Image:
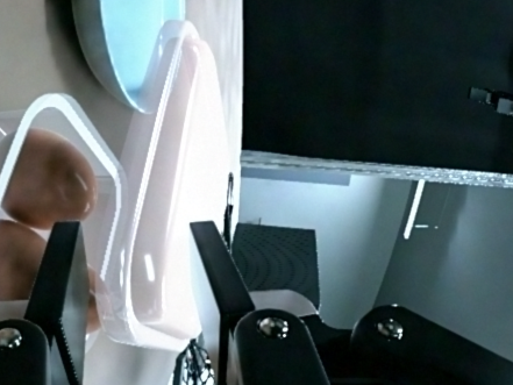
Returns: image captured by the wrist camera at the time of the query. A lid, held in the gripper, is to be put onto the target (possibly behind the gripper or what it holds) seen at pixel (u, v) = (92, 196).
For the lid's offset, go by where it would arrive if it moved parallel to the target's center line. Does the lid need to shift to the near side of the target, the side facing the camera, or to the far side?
far

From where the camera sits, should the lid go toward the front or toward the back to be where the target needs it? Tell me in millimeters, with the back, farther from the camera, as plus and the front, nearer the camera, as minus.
+2.7 mm

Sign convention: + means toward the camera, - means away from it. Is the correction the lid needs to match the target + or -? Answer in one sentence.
The correction is -.
